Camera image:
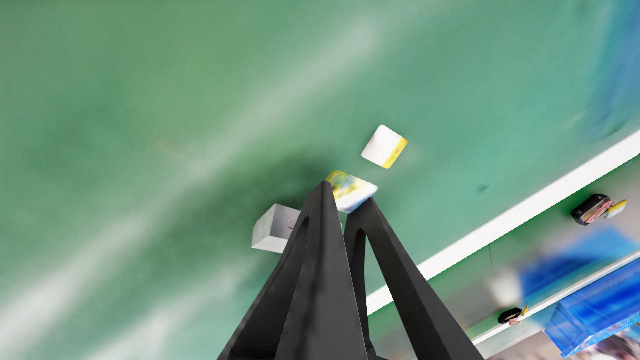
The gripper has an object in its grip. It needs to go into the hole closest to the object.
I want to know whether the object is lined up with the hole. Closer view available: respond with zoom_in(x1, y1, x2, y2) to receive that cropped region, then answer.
zoom_in(260, 130, 390, 260)
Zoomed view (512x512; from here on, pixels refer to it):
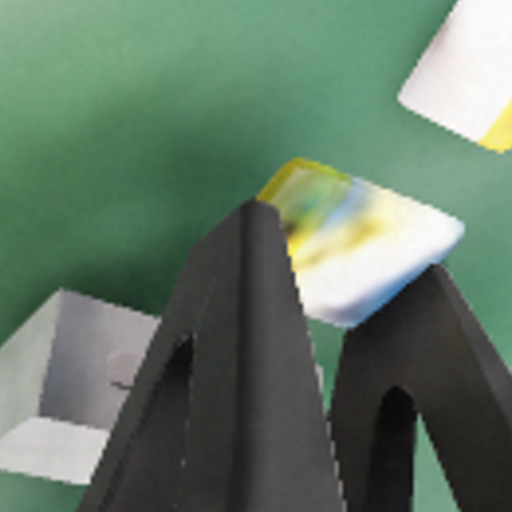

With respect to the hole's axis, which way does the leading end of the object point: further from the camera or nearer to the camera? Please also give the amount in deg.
nearer, 6°

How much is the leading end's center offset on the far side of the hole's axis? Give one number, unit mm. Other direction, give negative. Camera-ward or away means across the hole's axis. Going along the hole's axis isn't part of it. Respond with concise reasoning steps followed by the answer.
Leading end at x=278, y=302, hole at x=189, y=387
Gap along the axis ≈ 20.5 mm
Pushed straight in, it lands at x=198, y=349
Its miss has a component of 26.0 px further from the camera
Scale that way ≈ 5.9 px/mm
Offset = 26.0 / 5.9 = 4.4 mm
Answer: 4.4

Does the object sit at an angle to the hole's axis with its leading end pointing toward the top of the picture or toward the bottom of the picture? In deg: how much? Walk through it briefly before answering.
Leading end at x=278, y=302
20 mm back along its center line: x=375, y=204
If it were straight, that would be at x=386, y=239
The difference has a component of 36.3 px toward the top of the picture
At about 9.36 px/mm, that's 36.3 / 9.36 = 3.9 mm
Its rear end leans asin(3.9 / 20) = 11° that way, so its leading end points toward the bottom of the picture
Answer: down, 11°
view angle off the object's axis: 49°
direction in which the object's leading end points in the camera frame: [-0.50, 0.62, 0.61]
